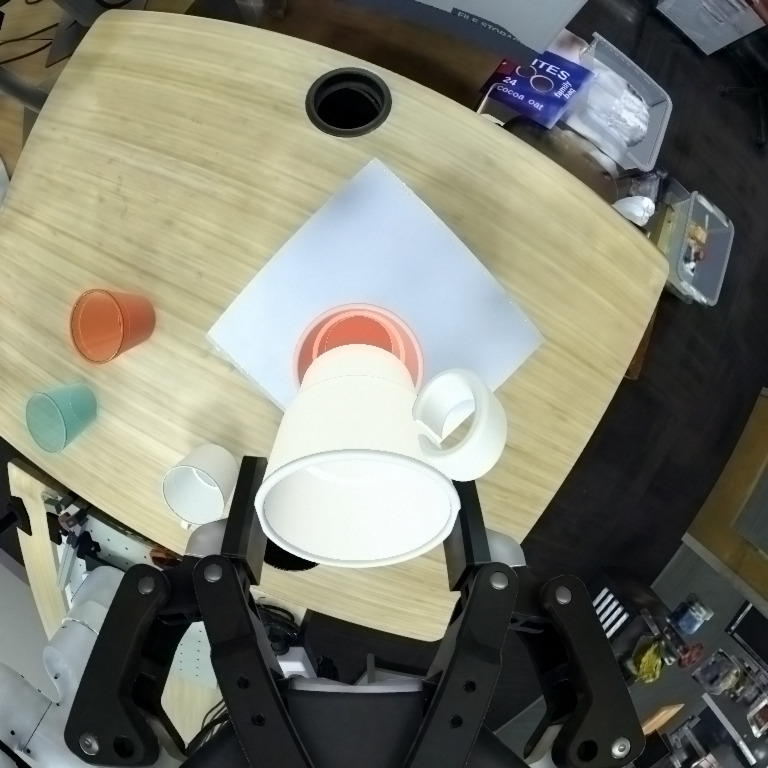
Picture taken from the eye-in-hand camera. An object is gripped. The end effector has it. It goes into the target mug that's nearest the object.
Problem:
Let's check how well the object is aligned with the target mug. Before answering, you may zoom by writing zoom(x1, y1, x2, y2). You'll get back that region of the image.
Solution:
zoom(140, 270, 490, 620)
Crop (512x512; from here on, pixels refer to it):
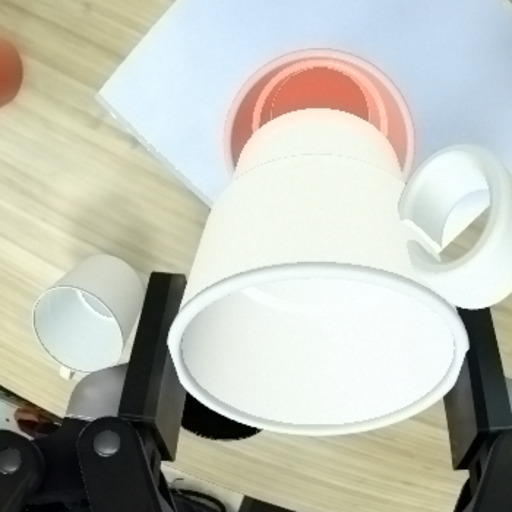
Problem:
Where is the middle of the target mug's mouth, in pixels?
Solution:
[319, 146]
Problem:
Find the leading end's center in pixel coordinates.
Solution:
[318, 174]
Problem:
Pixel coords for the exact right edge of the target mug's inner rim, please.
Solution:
[408, 145]
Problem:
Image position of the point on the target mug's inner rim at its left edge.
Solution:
[230, 147]
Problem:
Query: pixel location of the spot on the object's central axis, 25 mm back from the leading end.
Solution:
[317, 234]
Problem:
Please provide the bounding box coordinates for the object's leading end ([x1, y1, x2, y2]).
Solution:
[238, 105, 398, 233]
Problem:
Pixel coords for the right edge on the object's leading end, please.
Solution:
[398, 173]
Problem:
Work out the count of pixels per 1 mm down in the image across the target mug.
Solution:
3.1
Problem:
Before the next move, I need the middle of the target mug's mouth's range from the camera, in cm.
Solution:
18.0 cm
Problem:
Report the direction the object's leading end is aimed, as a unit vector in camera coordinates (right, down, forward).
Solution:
[-0.05, -0.60, 0.80]
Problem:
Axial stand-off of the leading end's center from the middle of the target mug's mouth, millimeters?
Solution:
Unclear when looking along the axis: roughly 16 to 35 mm. A side view would help.
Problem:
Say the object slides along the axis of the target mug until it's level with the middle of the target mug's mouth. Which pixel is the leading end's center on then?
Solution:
[318, 160]
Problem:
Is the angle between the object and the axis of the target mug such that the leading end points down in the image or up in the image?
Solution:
up
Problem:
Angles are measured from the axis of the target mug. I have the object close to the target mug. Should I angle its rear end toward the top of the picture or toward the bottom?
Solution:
Top
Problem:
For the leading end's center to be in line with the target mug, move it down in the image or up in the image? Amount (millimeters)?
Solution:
5 mm up
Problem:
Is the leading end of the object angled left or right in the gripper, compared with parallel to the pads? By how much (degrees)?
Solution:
1° left
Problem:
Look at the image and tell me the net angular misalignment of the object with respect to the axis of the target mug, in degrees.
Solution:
23
